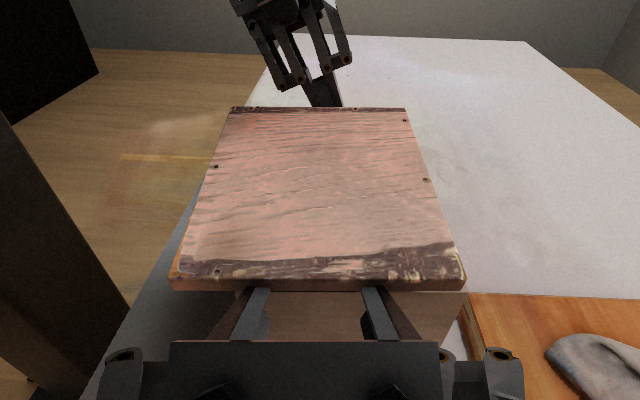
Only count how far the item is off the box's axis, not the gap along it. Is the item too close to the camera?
Yes.

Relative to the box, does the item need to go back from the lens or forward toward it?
Back from the lens, 22.9 mm.

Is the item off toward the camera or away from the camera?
toward the camera

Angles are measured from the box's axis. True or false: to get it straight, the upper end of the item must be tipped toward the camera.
False

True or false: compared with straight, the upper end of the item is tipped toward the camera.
True

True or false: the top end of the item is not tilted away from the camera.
True

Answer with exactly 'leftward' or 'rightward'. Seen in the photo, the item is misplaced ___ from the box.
leftward
